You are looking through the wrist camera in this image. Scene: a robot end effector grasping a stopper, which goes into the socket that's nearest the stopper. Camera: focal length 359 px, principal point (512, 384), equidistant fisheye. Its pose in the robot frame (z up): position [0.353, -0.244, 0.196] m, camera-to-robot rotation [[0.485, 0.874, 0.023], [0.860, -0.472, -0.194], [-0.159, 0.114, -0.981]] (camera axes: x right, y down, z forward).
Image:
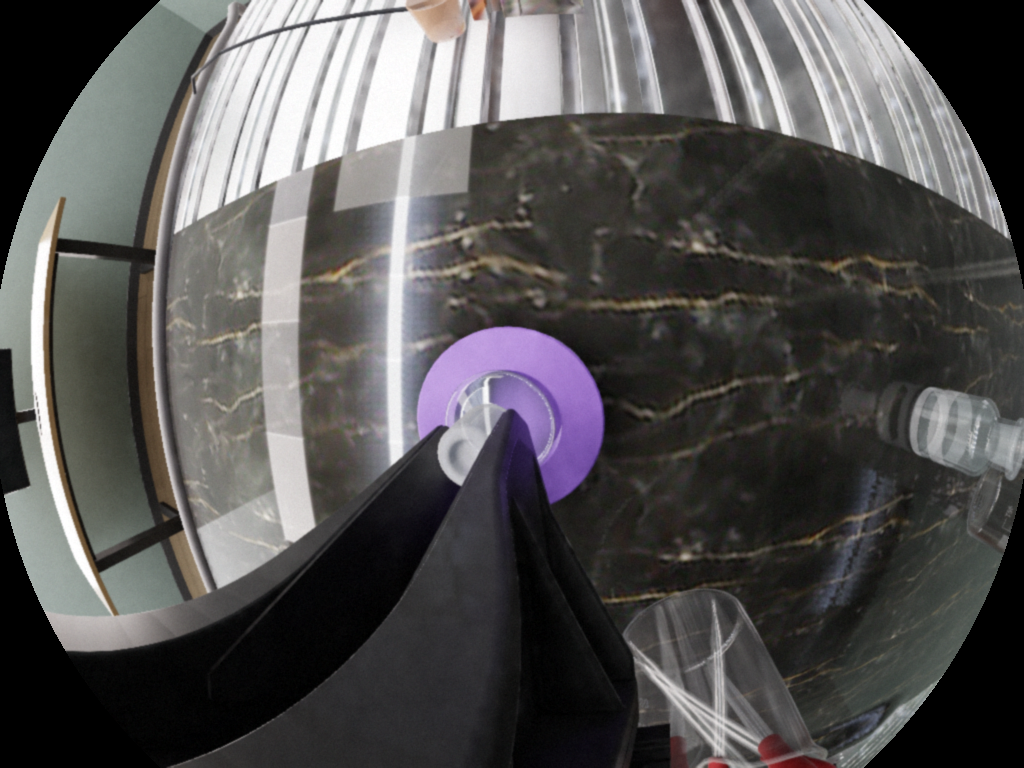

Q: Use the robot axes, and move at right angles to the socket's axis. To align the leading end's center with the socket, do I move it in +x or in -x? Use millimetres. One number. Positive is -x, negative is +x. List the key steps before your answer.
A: Move right ≈ 1.1 mm, along [0.49, 0.87, 0.00]
Move down in the image ≈ 1.3 mm, along [0.87, -0.49, 0.00]
x: 1.1 × 0.49 + 1.3 × 0.87 = 1.7 mm
So: -1.7
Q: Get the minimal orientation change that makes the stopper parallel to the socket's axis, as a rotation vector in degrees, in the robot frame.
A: [-8, -2, 0]
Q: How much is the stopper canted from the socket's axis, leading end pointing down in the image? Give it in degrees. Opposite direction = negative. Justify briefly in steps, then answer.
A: Leading end at (501, 423)
30 mm back along its center line: (468, 458)
If it were straight, that would be at (479, 449)
The difference has a component of 10.6 px down in the image
At about 3.6 px/mm, that's 10.6 / 3.6 = 2.9 mm
Its tail end leans asin(2.9 / 30) = 6° that way, so its leading end points up in the image
So: -6
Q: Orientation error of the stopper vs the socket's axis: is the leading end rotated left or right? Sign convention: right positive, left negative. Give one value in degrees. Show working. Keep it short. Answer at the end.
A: Leading end at (501, 423)
30 mm back along its center line: (468, 458)
If it were straight, that would be at (479, 449)
The difference has a component of 11.3 px left
At about 3.68 px/mm, that's 11.3 / 3.68 = 3.1 mm
Its tail end leans asin(3.1 / 30) = 6° that way, so its leading end points right
So: 6
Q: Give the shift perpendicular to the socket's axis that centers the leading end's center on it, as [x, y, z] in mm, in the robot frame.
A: [1.7, 0.3, 0.0]
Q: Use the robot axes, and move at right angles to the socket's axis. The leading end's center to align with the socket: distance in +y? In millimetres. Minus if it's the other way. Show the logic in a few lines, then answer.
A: Move right ≈ 1.1 mm, along [0.49, 0.87, 0.00]
Move down in the image ≈ 1.3 mm, along [0.87, -0.49, 0.00]
y: 1.1 × 0.87 + 1.3 × -0.49 = 0.3 mm
So: 0.3
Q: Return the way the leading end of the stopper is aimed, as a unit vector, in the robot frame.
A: [-0.04, 0.14, -0.99]
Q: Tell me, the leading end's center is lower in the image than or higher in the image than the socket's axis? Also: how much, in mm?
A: higher, 1.3 mm
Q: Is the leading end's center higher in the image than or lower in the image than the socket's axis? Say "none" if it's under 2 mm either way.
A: none
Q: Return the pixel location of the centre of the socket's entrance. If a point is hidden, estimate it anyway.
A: (506, 425)
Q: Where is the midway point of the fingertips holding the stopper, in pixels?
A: (478, 425)
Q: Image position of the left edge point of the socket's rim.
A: (454, 422)
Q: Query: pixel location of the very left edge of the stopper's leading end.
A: (450, 419)
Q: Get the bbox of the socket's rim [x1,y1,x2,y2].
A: [454, 370, 561, 476]
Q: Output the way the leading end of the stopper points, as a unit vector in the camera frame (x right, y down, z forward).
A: [0.26, -0.21, 0.94]
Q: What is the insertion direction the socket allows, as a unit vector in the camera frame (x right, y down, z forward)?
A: [0.16, -0.11, 0.98]
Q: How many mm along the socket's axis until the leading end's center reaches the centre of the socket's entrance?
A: 4.2 mm
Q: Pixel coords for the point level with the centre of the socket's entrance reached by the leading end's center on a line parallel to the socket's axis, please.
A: (503, 421)
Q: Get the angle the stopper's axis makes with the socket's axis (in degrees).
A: 8°
